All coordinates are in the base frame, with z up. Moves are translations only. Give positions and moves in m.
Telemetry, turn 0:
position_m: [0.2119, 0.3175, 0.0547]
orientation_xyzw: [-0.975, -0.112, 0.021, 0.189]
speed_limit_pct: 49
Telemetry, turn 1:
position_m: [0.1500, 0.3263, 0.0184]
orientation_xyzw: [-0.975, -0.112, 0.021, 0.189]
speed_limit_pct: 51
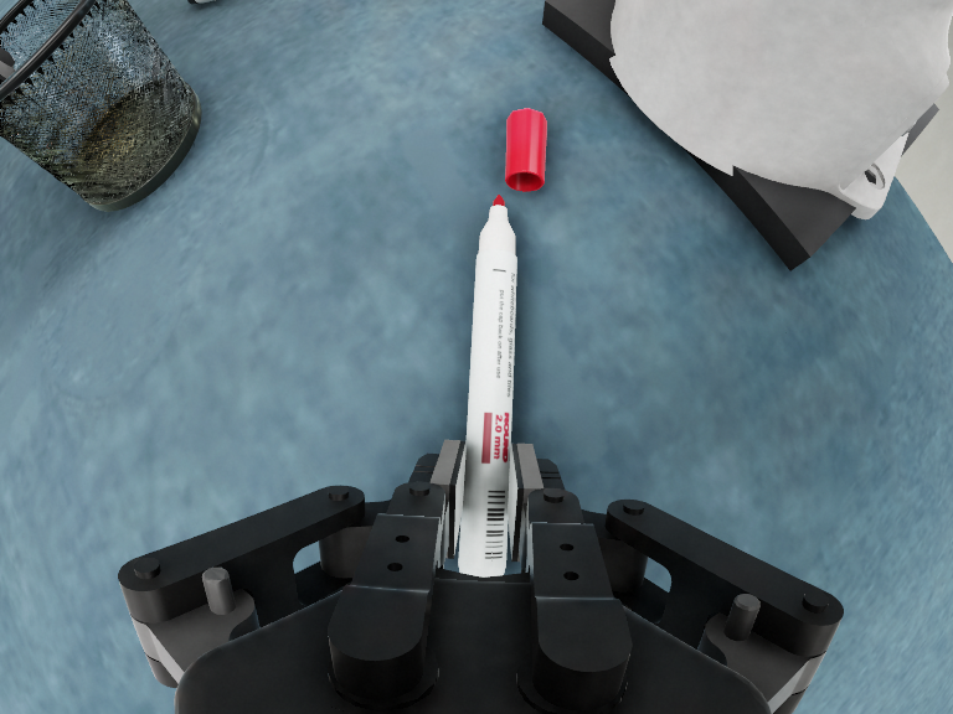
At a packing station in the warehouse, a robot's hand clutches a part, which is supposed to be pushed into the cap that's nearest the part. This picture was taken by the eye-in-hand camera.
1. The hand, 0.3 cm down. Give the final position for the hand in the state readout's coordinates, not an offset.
[0.1500, 0.3263, 0.0154]

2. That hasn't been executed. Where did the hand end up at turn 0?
[0.2119, 0.3175, 0.0547]
